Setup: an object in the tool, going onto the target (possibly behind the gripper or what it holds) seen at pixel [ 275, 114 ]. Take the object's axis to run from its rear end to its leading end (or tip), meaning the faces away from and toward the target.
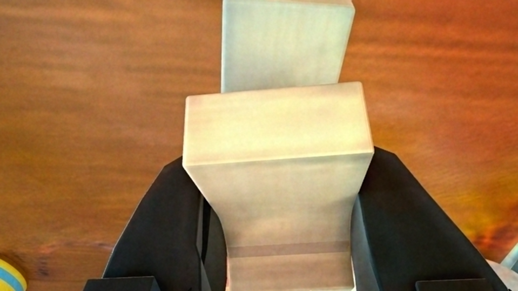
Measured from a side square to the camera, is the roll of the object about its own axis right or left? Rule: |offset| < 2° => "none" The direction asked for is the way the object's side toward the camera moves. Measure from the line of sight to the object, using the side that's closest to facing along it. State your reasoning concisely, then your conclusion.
Across its leading end, its midline runs from [218, 163] to [344, 154]
Square to the camera, that would run from [218, 163] to [344, 155]
So it's rolled about 1° left
Answer: none
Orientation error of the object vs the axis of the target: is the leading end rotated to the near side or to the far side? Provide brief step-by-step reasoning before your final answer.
If it were straight, the object would be seen about 43° from end-on
It's seen about 66° from end-on
Its rear end leans 66 - 43 = 23° to the far side, so its leading end points to the near side
Answer: Near side
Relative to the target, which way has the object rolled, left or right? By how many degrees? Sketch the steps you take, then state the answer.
Across its leading end, its midline runs from [218, 163] to [344, 154]
Matched to the target, that would run from [217, 158] to [342, 159]
So it's rolled about 11° left
Answer: 11° left
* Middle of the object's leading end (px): [281, 159]
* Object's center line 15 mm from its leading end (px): [285, 221]
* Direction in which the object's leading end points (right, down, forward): [-0.03, -0.90, 0.44]
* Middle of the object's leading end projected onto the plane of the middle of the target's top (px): [278, 113]
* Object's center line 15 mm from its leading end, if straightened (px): [283, 208]
